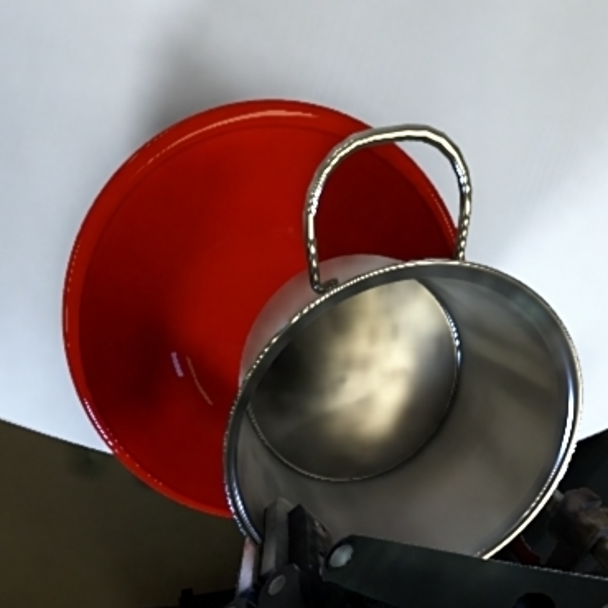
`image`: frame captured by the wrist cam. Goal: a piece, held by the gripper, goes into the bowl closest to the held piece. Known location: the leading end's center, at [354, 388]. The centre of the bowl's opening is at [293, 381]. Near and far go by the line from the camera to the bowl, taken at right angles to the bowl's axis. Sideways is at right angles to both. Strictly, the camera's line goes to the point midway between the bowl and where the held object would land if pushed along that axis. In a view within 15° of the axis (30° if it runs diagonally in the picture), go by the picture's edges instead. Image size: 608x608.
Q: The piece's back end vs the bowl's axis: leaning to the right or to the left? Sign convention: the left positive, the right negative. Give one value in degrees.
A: 3

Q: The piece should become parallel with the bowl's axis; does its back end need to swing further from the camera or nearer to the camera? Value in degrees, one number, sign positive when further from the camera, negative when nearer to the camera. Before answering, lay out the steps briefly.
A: Leading end at [354, 388]
50 mm back along its center line: [388, 442]
If it were straight, that would be at [407, 462]
The difference has a component of 23.8 px nearer to the camera
At about 2.29 px/mm, that's 23.8 / 2.29 = 10.4 mm
Its back end leans asin(10.4 / 50) = 12° that way, so its leading end points further from the camera
Answer: 12
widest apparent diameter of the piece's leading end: 234 px
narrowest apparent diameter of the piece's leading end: 212 px
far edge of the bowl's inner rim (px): [364, 485]
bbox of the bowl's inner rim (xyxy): [80, 124, 460, 514]
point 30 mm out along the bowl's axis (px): [312, 419]
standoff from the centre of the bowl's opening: 14.6 mm
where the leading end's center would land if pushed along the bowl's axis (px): [342, 372]
